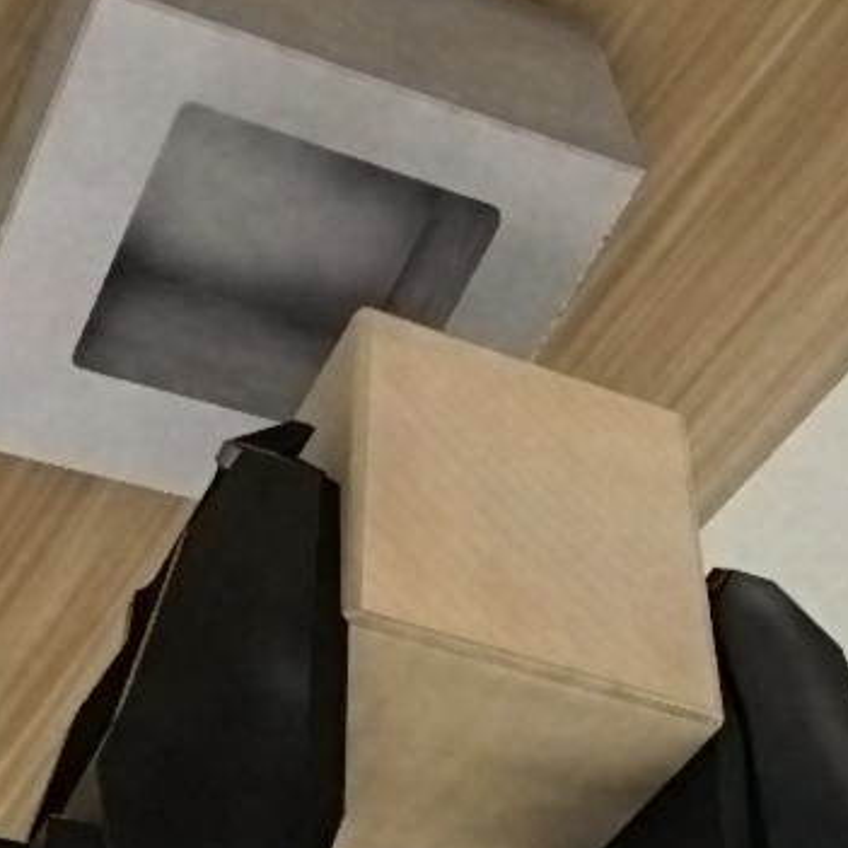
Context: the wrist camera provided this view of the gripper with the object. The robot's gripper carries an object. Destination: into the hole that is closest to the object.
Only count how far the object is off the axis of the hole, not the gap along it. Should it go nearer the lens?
Yes
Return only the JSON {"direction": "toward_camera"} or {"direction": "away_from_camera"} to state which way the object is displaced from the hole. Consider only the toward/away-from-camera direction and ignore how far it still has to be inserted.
{"direction": "away_from_camera"}
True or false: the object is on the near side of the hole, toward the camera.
False
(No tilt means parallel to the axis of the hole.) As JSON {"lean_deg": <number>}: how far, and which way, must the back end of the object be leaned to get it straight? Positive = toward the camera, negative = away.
{"lean_deg": 6}
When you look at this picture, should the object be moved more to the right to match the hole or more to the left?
left
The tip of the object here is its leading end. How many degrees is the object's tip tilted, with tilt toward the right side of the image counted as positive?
7°
